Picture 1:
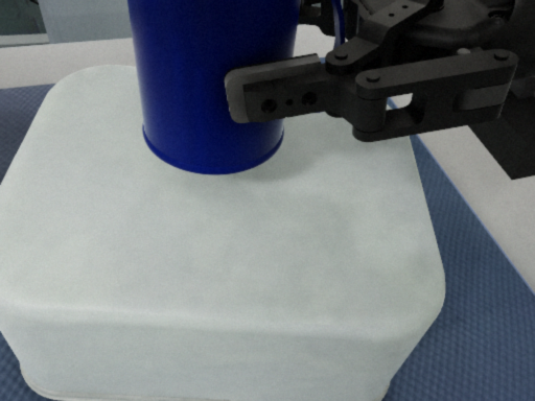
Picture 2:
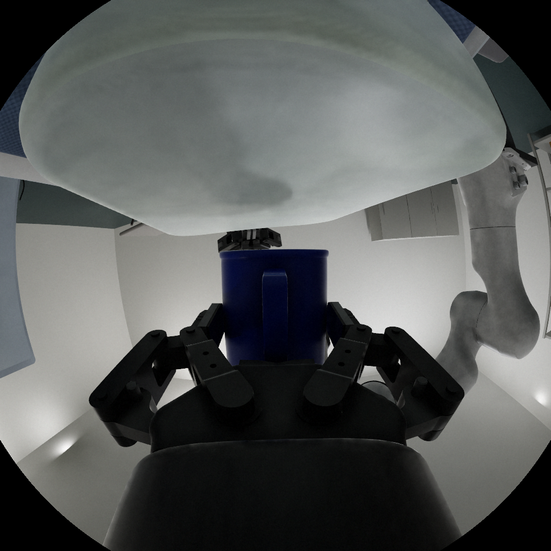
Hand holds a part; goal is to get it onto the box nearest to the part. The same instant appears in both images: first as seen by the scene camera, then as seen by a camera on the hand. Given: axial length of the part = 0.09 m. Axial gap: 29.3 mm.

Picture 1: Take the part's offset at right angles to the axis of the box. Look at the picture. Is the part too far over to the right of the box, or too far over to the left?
left

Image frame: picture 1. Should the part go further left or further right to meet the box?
right

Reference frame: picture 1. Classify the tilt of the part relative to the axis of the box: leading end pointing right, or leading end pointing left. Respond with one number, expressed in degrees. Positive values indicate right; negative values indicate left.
1

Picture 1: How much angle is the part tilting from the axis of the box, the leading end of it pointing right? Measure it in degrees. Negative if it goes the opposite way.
1

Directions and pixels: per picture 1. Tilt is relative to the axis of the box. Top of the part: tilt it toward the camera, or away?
Toward

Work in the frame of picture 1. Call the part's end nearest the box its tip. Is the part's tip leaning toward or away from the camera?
It's leaning toward the camera.
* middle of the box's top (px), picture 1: (226, 168)
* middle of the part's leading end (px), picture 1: (214, 129)
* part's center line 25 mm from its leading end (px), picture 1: (214, 87)
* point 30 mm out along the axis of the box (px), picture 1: (228, 129)
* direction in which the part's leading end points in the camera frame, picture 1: [-0.09, 0.70, 0.71]
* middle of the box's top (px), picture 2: (271, 205)
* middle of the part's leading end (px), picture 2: (274, 250)
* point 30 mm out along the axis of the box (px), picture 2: (276, 250)
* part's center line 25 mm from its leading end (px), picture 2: (274, 287)
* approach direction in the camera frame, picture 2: [-0.11, -0.99, -0.09]
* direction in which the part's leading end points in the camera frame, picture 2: [-0.01, -1.00, -0.10]
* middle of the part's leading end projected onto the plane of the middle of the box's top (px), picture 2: (269, 207)
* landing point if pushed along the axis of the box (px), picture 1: (213, 167)

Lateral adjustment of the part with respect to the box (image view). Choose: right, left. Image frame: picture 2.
Right

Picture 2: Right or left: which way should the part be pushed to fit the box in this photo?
It should be pushed to the right.

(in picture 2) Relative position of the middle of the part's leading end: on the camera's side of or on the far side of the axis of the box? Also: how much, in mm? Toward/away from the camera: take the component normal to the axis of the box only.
7.4 mm to the far side

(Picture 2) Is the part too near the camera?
No
